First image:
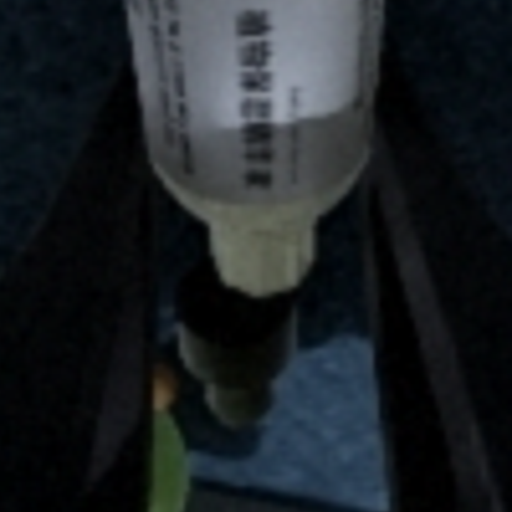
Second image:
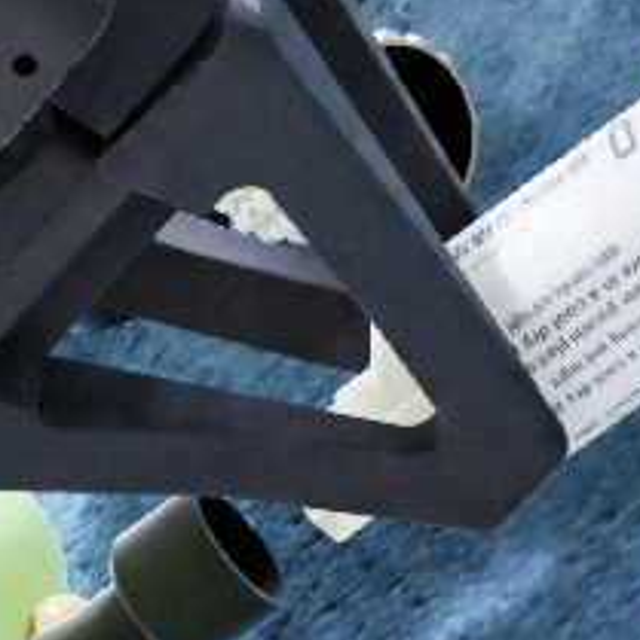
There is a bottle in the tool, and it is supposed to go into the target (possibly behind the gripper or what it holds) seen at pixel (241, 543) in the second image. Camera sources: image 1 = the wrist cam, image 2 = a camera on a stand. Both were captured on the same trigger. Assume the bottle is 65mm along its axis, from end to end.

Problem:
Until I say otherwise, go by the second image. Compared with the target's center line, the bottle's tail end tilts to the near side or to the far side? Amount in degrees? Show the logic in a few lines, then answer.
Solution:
Leading end at (309, 493)
30 mm back along its center line: (518, 342)
If it were straight, that would be at (516, 340)
The difference has a component of 0.0 px to the near side
At about 1.99 px/mm, that's 0.0 / 1.99 = 0.0 mm
Its tail end leans asin(0.0 / 30) = 0° that way
Final answer: 0°

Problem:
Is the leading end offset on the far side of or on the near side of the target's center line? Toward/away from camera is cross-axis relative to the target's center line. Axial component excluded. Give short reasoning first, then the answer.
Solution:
The second image: leading end at (309, 493), target at (241, 543)
The first image: leading end at (262, 257), target at (234, 297)
Let g be the gap along the axis, d the offset away from the second image's camera, and s the offset downward in the second image
s ≈ 0.1 mm
In the second image it looks 9.7 mm out along the axis: 0.96 g + 0.28 d = 9.7
In the first image it looks 4.3 mm across the axis (right is positive): -0.85 d + 0.53 s = 4.3
Solving: g = 11.6 mm, d = -5.0 mm
Final answer: Near side

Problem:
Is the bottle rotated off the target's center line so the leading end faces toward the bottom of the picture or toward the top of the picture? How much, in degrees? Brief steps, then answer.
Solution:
Leading end at (309, 493)
30 mm back along its center line: (518, 342)
If it were straight, that would be at (516, 340)
The difference has a component of 2.3 px toward the bottom of the picture
At about 8.88 px/mm, that's 2.3 / 8.88 = 0.3 mm
Its tail end leans asin(0.3 / 30) = 1° that way, so its leading end points toward the top of the picture
Final answer: Up, 1°
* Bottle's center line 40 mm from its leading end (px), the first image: (255, 15)
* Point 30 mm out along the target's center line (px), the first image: (223, 149)
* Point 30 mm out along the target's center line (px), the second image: (444, 392)
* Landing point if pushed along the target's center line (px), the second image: (231, 551)
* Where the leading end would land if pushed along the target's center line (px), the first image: (264, 308)
